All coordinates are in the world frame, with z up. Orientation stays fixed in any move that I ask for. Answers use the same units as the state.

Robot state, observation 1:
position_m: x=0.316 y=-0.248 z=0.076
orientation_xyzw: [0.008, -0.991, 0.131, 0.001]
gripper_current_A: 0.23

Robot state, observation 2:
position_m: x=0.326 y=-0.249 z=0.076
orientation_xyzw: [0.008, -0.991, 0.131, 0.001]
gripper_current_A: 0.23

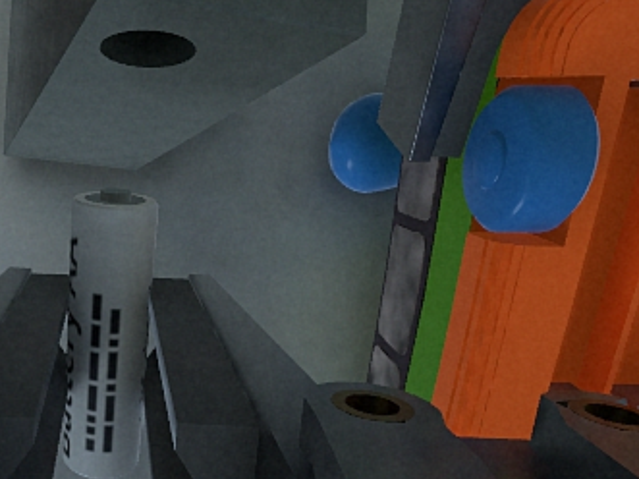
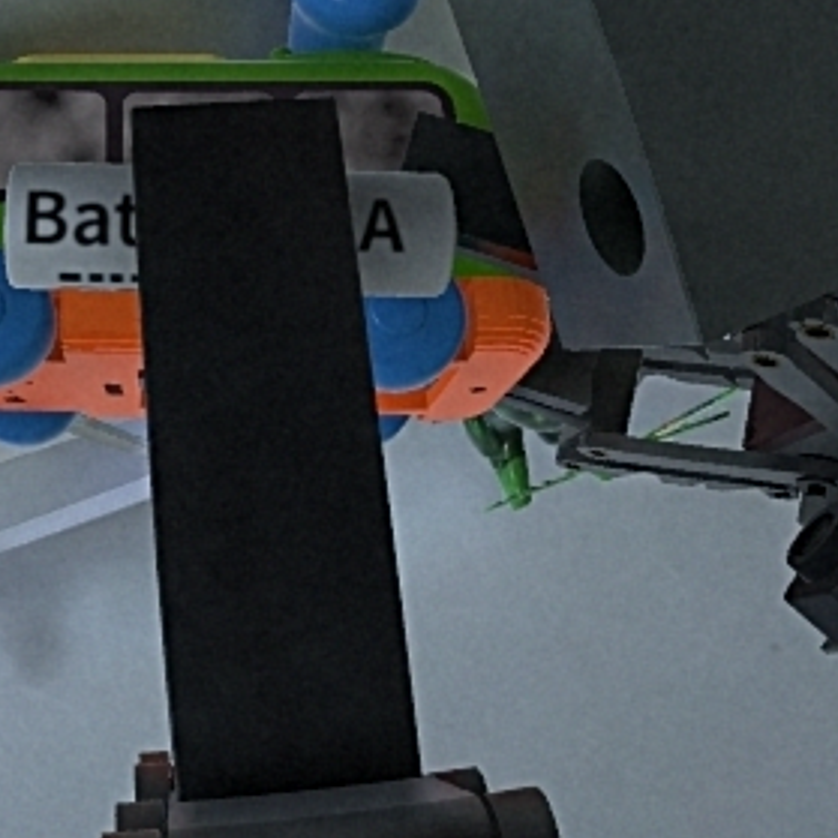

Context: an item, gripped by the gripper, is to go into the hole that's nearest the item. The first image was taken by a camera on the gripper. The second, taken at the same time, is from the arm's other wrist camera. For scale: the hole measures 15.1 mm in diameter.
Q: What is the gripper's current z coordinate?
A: 0.076 m
